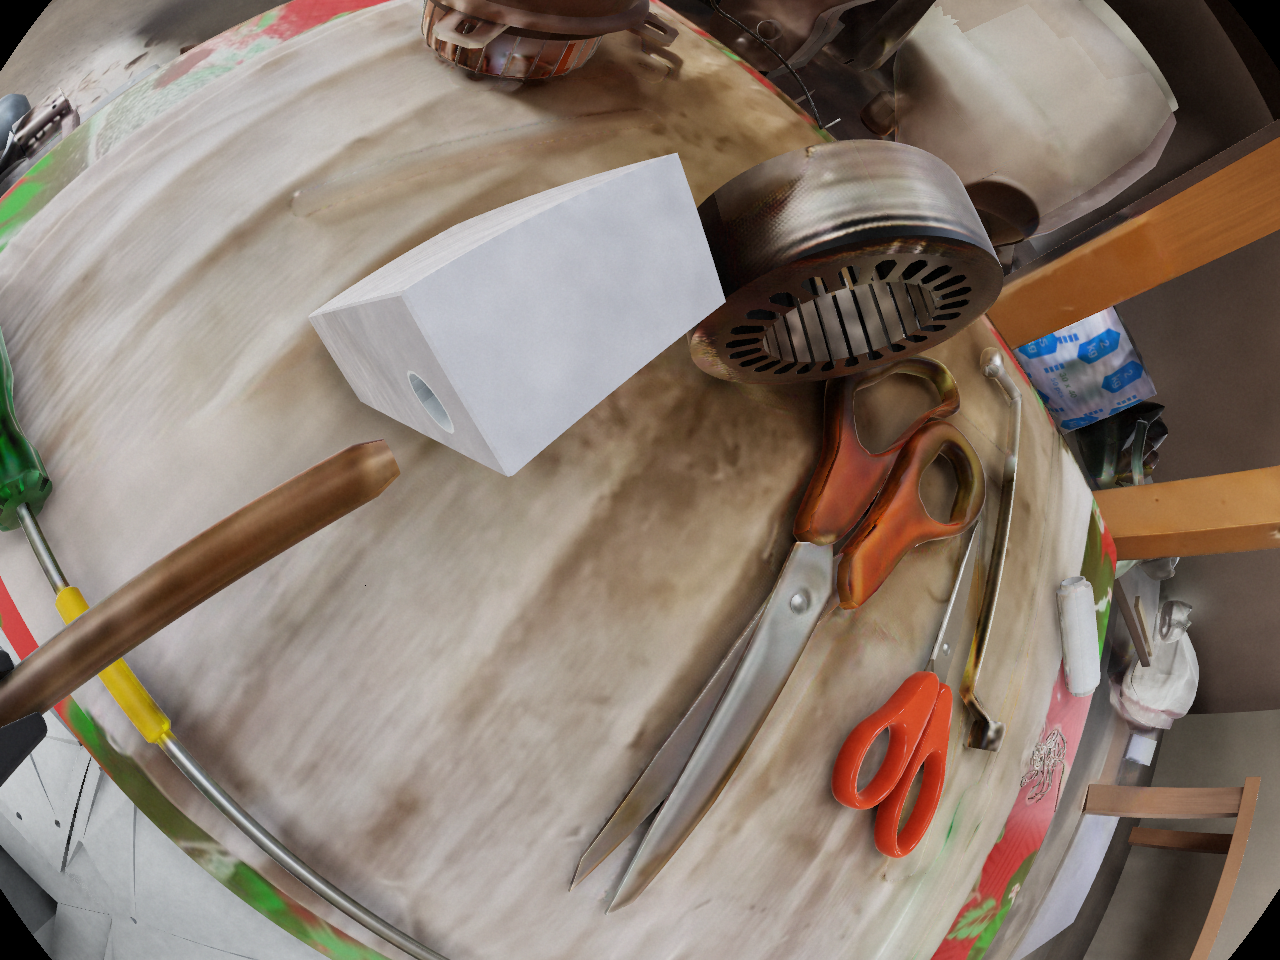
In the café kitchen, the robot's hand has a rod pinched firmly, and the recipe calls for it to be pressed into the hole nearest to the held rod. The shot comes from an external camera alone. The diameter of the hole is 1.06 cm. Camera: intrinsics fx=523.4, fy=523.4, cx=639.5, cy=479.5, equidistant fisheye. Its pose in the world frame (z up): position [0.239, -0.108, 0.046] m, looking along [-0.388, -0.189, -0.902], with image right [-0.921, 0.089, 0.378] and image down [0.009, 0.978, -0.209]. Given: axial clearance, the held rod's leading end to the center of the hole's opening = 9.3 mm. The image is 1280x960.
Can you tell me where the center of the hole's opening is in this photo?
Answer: [430, 402]
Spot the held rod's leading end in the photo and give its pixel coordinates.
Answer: [391, 456]
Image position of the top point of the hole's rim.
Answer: [409, 374]
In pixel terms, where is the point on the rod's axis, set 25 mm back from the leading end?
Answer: [252, 535]
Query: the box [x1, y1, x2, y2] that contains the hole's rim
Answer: [409, 373, 452, 430]
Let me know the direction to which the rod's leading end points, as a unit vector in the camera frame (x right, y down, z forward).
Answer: [0.74, -0.47, 0.49]
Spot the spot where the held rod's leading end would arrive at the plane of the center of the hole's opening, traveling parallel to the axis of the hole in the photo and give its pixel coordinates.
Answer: [437, 419]
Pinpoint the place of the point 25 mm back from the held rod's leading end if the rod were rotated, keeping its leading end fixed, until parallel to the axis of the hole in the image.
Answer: [271, 563]
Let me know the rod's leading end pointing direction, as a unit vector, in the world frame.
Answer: [-0.87, -0.48, -0.06]
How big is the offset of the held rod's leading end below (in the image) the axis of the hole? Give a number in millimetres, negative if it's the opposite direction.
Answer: 2.8
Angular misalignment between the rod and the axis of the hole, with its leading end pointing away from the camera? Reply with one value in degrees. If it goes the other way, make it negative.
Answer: 1
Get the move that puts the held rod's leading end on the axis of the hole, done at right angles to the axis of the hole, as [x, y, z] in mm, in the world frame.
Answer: [1.2, -1.4, 3.8]
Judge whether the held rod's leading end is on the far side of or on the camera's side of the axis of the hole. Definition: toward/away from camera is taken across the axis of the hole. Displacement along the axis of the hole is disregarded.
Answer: Far side
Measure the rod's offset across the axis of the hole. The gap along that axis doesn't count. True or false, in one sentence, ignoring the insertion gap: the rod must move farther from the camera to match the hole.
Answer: False, it must not move farther from the camera.
